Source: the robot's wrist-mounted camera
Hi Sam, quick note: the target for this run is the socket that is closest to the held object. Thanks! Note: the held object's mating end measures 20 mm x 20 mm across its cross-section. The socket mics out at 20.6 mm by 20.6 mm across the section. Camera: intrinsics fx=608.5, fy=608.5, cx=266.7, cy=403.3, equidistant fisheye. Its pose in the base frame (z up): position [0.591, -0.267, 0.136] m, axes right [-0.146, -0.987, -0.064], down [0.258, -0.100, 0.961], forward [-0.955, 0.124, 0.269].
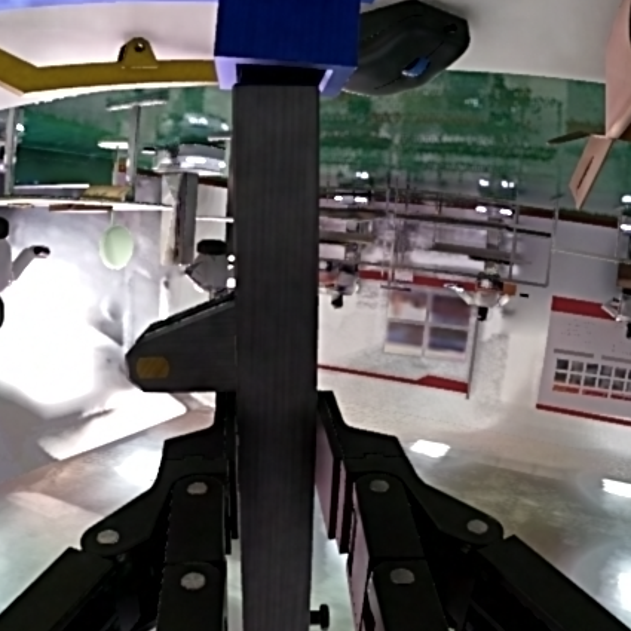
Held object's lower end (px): [274, 89]
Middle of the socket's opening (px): [281, 78]
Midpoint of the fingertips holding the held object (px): [273, 421]
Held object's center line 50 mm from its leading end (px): [274, 289]
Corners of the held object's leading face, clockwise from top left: [231, 82], [320, 83], [310, 97], [233, 97]
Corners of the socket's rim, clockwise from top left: [237, 63], [330, 70], [319, 91], [238, 85]
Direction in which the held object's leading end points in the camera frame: [0.00, -0.95, -0.33]
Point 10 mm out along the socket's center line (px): [279, 116]
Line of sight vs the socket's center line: 75 deg
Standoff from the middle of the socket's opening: 4 mm
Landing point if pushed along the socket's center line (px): [275, 75]
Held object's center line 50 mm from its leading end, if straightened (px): [260, 290]
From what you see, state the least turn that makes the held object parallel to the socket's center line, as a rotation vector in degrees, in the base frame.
[-3, 4, 0]
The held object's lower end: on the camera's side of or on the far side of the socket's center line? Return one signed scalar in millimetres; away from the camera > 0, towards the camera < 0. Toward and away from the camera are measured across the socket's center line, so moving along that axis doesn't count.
-2
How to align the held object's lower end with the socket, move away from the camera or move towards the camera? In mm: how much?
Away, 2 mm
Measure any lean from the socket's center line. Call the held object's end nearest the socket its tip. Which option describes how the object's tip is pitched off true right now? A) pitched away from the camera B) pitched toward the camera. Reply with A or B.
B
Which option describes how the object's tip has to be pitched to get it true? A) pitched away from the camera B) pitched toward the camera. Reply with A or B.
A
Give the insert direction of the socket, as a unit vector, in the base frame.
[0.00, 0.00, -1.00]
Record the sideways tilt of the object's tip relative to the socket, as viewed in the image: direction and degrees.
Left, 4°
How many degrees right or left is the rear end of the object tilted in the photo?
4° right.
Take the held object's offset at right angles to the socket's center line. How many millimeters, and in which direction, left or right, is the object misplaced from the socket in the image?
2 mm, left
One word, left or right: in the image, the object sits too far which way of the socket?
left
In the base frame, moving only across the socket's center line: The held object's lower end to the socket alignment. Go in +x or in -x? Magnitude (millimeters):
-x, 2 mm
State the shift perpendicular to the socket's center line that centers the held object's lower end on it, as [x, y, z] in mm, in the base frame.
[-2.2, -1.4, 0.0]
